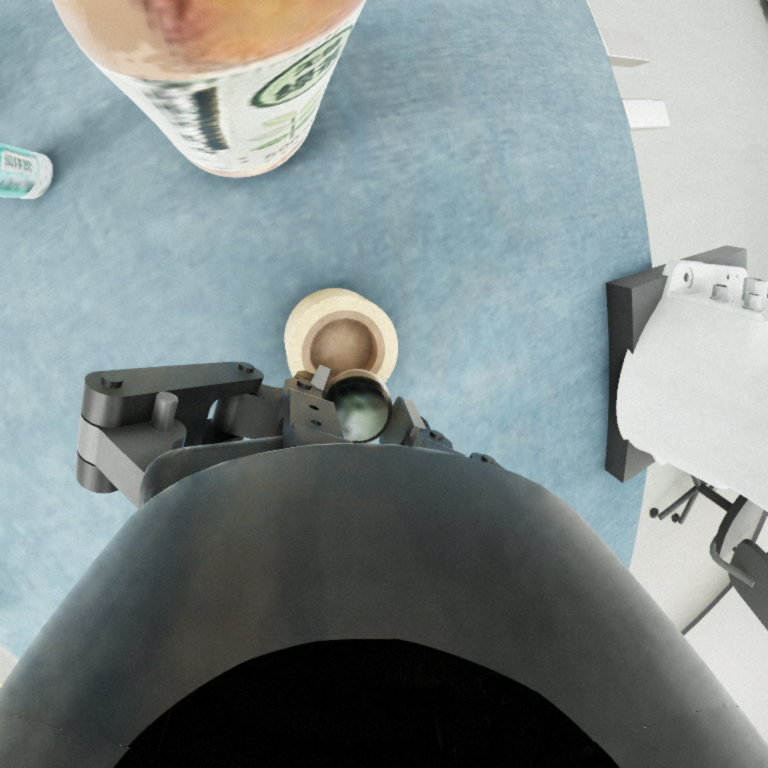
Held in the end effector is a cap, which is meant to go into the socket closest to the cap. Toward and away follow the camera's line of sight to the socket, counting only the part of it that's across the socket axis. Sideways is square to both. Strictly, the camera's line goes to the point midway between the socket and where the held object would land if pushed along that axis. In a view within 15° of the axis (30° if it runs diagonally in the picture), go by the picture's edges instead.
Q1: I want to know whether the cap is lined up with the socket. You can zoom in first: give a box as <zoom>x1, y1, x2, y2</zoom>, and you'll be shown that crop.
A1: <zoom>220, 260, 450, 490</zoom>
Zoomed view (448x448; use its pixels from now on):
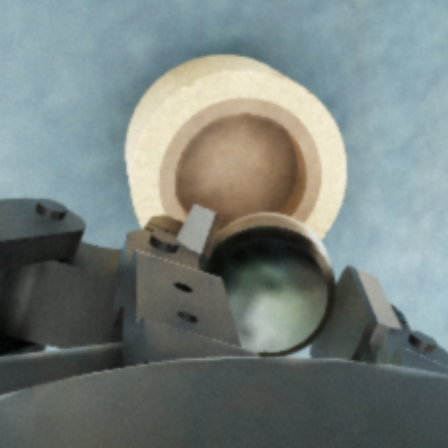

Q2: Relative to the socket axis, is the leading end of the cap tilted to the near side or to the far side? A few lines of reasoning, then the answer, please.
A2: Leading end at (266, 276)
10 mm back along its center line: (266, 291)
If it were straight, that would be at (276, 294)
The difference has a component of 7.0 px to the near side
At about 4.14 px/mm, that's 7.0 / 4.14 = 1.7 mm
Its rear end leans asin(1.7 / 10) = 10° that way, so its leading end points to the far side
=> far side

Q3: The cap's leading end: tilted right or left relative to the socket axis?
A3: right

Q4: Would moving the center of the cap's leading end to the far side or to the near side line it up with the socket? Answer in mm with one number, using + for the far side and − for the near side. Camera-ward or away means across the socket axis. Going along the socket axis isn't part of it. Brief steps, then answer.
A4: Leading end at (266, 276), socket at (241, 180)
Gap along the axis ≈ 15.4 mm
Pushed straight in, it lands at (252, 252)
Its miss has a component of 67.7 px to the far side
Scale that way ≈ 3.87 px/mm
Offset = 67.7 / 3.87 = 17.5 mm
=> -17.5
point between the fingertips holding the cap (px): (267, 290)
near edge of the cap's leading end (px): (233, 220)
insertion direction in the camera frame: [-0.28, -0.34, 0.90]
